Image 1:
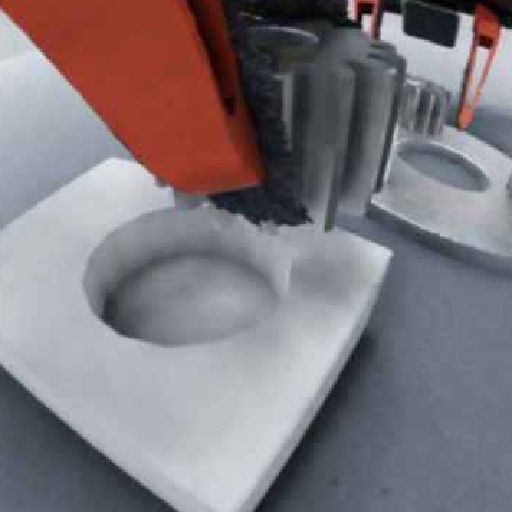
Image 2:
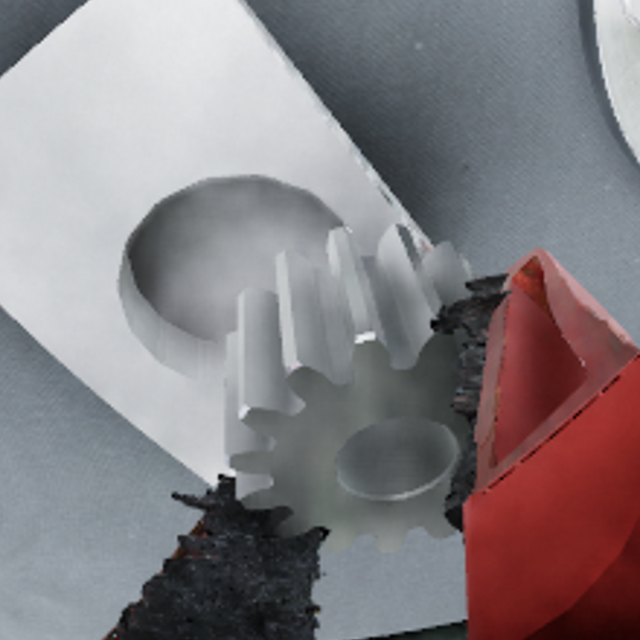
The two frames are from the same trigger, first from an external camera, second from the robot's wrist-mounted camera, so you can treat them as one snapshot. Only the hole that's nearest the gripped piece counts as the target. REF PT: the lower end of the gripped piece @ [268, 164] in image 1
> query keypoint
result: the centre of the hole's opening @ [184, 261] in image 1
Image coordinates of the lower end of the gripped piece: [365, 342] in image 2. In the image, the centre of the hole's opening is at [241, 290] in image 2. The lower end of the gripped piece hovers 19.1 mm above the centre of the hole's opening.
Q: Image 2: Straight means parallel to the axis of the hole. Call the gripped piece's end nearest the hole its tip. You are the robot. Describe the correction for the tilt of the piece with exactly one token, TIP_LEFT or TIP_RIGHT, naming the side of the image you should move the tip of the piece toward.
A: TIP_LEFT
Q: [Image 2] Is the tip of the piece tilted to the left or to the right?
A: The tip is tilted to the right.
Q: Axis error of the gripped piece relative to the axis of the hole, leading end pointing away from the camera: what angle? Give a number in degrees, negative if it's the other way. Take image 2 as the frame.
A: -3
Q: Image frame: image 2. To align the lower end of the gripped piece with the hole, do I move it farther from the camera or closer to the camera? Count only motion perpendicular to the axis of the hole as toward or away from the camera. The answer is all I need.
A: Closer
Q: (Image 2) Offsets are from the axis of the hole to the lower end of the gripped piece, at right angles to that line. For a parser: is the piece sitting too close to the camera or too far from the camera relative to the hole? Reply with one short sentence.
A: It is too far from the camera.
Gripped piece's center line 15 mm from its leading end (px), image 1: [268, 91]
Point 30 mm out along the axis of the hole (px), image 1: [168, 125]
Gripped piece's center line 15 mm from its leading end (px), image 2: [382, 408]
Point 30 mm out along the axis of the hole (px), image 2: [254, 398]
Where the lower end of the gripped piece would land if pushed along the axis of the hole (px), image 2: [342, 283]
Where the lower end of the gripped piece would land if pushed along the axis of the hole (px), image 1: [264, 242]
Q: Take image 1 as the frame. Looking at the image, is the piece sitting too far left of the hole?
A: No
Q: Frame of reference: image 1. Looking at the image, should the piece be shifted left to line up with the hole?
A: Yes
